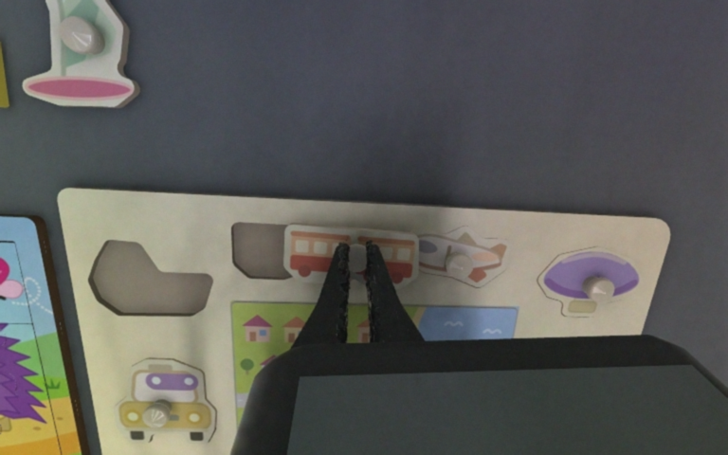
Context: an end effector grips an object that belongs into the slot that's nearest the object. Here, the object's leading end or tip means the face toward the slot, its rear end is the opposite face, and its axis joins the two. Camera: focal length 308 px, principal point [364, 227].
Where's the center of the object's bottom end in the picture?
[352, 255]
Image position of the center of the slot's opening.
[299, 253]
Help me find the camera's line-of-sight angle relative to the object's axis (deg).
18°
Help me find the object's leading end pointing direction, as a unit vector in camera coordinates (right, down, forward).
[-0.05, -0.22, 0.97]
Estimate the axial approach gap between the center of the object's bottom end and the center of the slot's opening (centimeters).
0.2 cm
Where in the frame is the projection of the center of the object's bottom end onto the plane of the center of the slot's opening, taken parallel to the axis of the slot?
[352, 254]
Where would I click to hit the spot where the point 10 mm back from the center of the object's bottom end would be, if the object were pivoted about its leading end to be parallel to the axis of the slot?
[353, 262]
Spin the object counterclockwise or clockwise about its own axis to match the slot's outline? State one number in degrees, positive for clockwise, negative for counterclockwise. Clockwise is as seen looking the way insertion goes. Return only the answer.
-1
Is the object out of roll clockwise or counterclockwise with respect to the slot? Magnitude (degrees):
Clockwise, 1°
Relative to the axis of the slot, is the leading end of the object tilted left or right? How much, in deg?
0°
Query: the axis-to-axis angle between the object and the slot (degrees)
1°
